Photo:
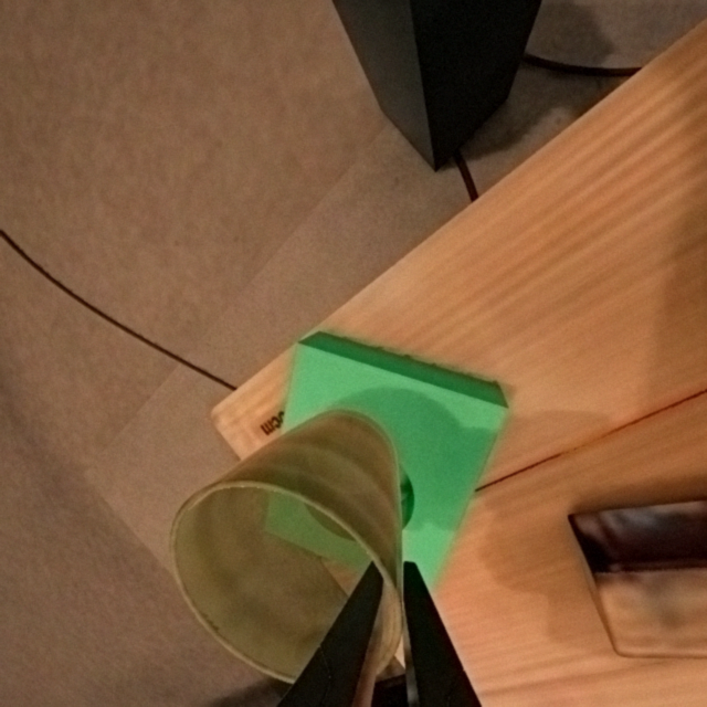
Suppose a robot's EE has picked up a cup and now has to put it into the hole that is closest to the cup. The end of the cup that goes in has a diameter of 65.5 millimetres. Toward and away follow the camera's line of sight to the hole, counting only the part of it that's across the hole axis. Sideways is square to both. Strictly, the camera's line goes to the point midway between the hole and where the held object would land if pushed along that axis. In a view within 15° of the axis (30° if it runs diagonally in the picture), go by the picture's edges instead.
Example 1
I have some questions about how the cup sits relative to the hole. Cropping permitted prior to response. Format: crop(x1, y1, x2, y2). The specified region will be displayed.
crop(110, 220, 530, 640)
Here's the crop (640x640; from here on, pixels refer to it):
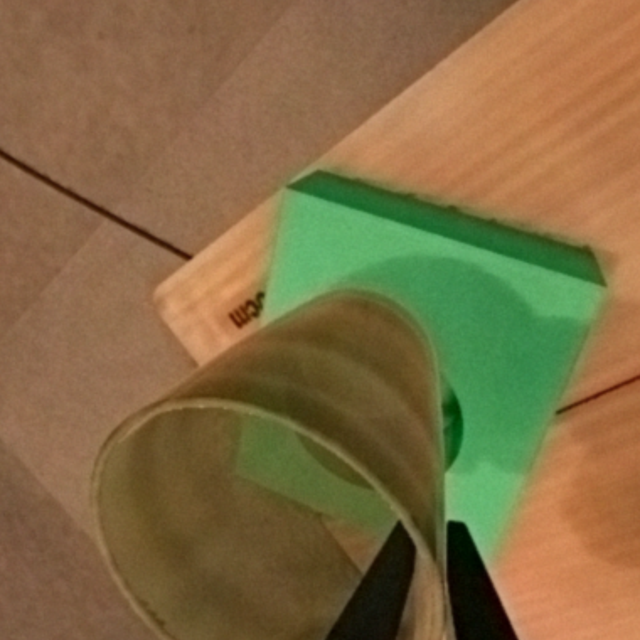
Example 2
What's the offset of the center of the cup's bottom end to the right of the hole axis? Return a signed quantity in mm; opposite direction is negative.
-12.0
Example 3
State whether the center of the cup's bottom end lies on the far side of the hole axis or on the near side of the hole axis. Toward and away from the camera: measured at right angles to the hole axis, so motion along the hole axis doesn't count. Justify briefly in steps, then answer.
Leading end at [362, 354], hole at [370, 414]
Gap along the axis ≈ 4.7 mm
Pushed straight in, it lands at [365, 347]
Its miss has a component of 57.3 px to the near side
Scale that way ≈ 2.22 px/mm
Offset = 57.3 / 2.22 = 25.8 mm
=> Near side
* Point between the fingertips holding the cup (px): [437, 528]
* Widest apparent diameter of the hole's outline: 188 px
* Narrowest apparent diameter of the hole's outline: 148 px
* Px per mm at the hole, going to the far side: 2.1
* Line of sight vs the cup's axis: 36°
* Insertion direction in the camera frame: [0.27, -0.25, 0.93]
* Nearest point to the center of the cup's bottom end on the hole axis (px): [366, 422]
